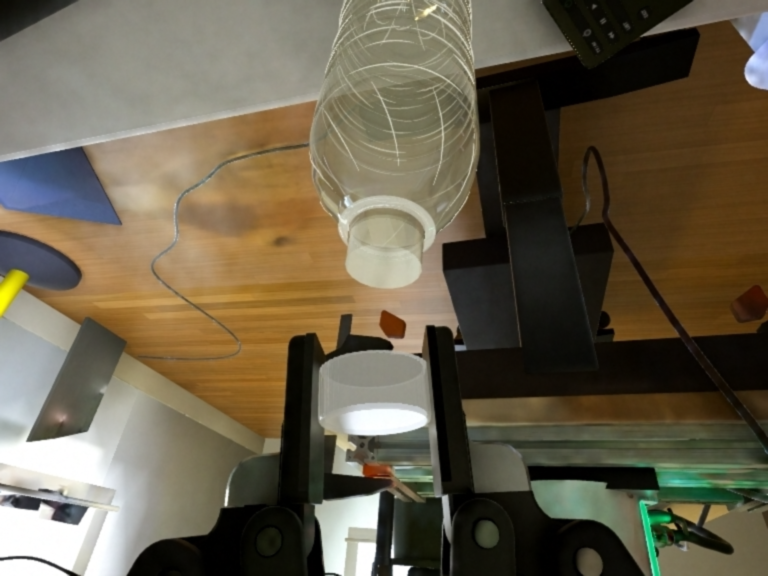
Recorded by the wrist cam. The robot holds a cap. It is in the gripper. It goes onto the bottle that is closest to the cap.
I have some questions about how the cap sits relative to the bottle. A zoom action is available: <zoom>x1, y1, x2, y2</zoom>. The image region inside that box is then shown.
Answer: <zoom>220, 160, 550, 490</zoom>
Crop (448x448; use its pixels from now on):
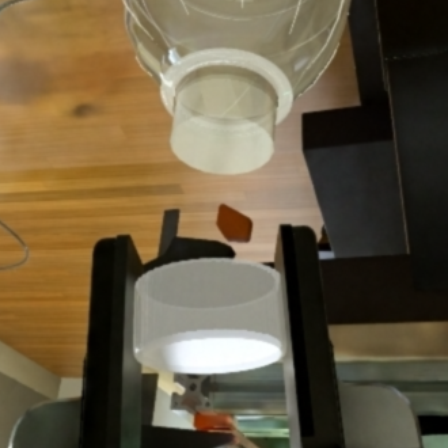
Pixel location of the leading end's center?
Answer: (209, 286)
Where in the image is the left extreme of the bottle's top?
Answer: (169, 141)
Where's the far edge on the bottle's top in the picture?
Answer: (219, 174)
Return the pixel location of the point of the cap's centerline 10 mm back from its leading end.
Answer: (211, 338)
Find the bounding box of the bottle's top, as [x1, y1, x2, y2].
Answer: [170, 114, 274, 174]
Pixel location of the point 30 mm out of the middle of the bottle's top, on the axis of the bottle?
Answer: (210, 268)
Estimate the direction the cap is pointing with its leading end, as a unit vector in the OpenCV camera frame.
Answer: [-0.05, -0.86, 0.52]
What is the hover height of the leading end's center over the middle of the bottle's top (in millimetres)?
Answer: 35
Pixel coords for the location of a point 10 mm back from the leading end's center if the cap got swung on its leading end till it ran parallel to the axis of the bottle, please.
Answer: (204, 337)
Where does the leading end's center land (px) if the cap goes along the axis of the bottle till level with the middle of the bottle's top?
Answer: (222, 142)
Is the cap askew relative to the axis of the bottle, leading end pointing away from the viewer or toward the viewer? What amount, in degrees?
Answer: 1° toward
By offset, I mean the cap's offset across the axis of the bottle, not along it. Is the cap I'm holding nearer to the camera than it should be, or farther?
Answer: It's nearer than it should be.
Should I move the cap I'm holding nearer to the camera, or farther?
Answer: I should move it farther.
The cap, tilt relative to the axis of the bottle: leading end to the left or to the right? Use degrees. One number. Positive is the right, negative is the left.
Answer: -7
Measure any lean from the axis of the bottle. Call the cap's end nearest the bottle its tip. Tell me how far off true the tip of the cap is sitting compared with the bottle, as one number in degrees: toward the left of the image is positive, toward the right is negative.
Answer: 7°
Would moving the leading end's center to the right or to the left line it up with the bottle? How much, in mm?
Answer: 0 mm
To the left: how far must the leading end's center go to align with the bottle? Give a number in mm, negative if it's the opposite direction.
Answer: 0
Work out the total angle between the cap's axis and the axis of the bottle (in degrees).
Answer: 7
